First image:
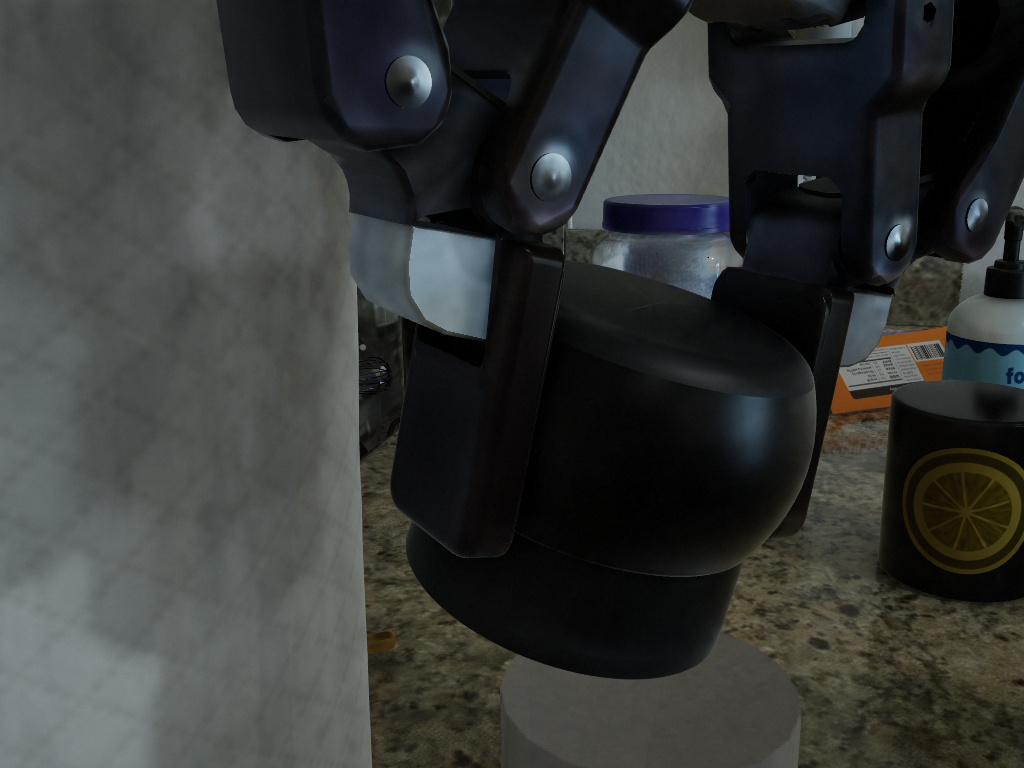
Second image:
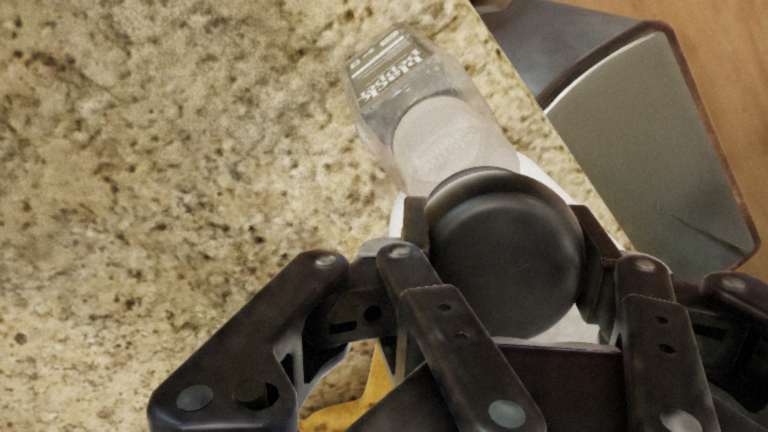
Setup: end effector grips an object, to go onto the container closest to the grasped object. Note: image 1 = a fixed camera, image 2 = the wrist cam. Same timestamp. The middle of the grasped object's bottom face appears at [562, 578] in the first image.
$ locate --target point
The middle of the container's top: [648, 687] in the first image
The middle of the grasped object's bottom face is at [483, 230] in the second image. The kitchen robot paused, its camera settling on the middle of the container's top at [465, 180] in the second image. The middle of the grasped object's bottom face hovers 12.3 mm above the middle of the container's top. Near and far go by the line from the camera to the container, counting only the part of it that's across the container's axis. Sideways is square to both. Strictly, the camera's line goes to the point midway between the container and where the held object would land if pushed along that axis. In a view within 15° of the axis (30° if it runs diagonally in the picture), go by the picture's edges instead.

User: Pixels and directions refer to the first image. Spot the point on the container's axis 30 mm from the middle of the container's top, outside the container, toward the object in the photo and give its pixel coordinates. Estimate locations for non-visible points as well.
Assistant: [653, 489]

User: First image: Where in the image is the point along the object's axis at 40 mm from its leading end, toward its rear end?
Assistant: [645, 327]

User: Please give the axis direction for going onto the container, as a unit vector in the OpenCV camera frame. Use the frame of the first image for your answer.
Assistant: [0.01, 0.97, 0.26]

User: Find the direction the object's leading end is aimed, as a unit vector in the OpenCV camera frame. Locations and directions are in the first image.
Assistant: [-0.27, 0.91, 0.31]

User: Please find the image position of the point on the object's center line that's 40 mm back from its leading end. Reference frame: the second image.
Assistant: [501, 271]

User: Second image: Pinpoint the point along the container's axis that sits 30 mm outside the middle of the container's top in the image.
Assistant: [492, 217]

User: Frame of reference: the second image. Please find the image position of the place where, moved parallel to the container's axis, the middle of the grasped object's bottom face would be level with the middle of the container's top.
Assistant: [473, 215]

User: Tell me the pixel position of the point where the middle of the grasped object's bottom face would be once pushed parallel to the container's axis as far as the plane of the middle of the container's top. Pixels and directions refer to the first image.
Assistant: [562, 653]

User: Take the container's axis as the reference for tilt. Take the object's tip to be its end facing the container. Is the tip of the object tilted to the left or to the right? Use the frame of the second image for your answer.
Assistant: The tip is tilted to the right.

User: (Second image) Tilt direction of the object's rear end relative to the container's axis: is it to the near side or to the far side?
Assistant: Near side

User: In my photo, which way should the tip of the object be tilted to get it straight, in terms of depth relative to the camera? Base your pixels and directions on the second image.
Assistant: Toward the camera

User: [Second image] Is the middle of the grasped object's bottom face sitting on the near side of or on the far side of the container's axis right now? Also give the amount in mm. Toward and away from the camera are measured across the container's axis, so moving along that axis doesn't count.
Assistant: Far side, 14.5 mm

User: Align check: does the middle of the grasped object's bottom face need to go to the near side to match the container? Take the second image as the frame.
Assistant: Yes

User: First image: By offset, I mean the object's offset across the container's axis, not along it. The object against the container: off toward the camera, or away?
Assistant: away

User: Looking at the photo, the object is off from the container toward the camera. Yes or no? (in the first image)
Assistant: No
